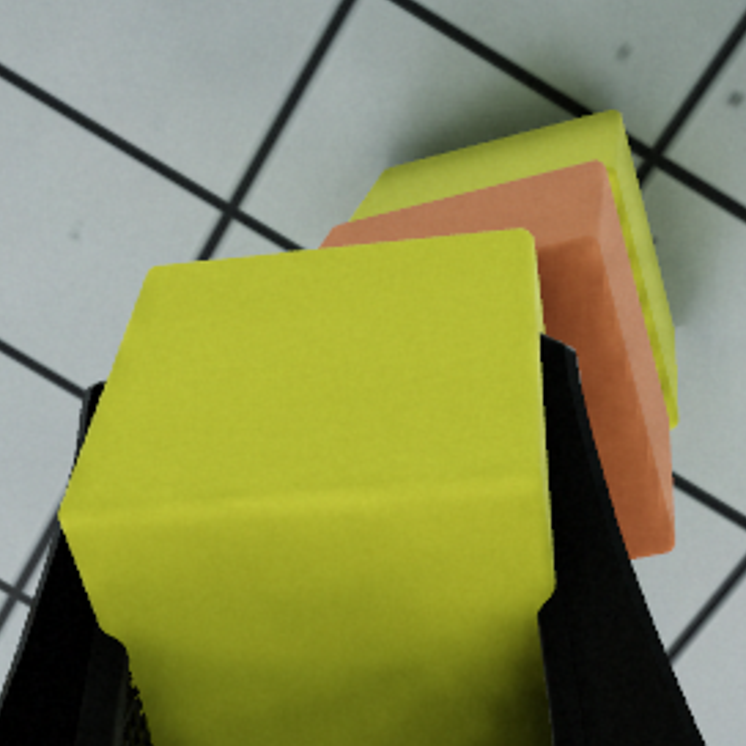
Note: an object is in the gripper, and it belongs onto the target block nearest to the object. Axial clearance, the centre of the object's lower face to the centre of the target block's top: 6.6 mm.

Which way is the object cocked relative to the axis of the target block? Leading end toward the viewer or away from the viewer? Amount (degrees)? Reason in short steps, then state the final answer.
If it were straight, the object would be seen about 25° from end-on
It's seen about 37° from end-on
Its tail end leans 37 - 25 = 12° away from the viewer, so its leading end points toward the viewer
=> 12° toward
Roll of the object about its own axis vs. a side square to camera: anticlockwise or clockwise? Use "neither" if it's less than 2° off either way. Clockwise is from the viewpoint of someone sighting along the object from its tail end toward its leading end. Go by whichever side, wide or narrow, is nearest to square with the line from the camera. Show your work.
Across its leading end, its midline runs from (190, 416) to (550, 384)
Square to the camera, that would run from (185, 378) to (549, 422)
So it's rolled about 15° anticlockwise
=> Anticlockwise
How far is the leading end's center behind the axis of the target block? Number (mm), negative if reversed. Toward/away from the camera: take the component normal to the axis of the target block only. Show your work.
Leading end at (368, 400), target block at (473, 437)
Gap along the axis ≈ 6.6 mm
Pushed straight on, it lands at (379, 375)
Its miss has a component of 27.6 px toward the viewer
Scale that way ≈ 9.16 px/mm
Offset = 27.6 / 9.16 = 3.0 mm
=> -3.0
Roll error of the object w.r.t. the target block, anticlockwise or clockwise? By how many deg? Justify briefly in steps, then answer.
Across its leading end, its midline runs from (190, 416) to (550, 384)
Matched to the target block, that would run from (200, 439) to (545, 359)
So it's rolled about 10° clockwise
=> 10° clockwise
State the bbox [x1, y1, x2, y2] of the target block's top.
[262, 235, 679, 614]
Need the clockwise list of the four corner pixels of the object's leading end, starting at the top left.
(145, 261), (532, 221), (566, 524), (230, 550)
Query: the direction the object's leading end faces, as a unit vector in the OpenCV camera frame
[0.05, -0.59, 0.81]
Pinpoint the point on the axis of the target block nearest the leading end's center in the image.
(465, 465)
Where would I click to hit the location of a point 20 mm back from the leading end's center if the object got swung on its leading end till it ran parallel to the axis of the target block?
(325, 493)
